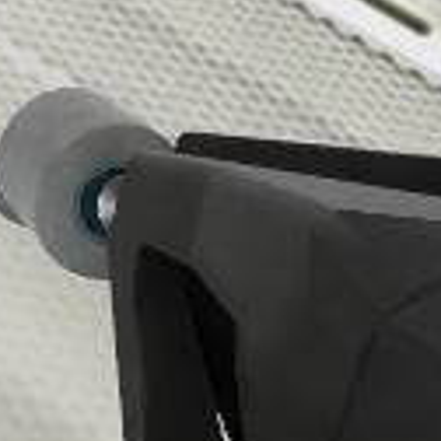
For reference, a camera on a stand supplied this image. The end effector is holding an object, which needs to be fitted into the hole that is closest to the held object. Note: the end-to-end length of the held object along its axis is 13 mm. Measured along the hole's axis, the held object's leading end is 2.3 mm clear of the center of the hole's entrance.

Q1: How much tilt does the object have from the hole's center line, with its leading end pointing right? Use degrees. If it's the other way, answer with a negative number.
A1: -4
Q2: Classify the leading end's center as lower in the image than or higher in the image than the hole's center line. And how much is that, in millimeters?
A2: Lower, 0.2 mm
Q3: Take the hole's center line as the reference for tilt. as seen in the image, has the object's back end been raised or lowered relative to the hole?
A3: it's been raised.
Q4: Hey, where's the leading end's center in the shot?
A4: (122, 210)
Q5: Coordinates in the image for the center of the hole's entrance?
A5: (114, 203)
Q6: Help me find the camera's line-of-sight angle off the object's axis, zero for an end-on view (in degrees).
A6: 25°
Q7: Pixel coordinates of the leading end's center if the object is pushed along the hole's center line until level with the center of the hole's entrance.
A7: (116, 204)
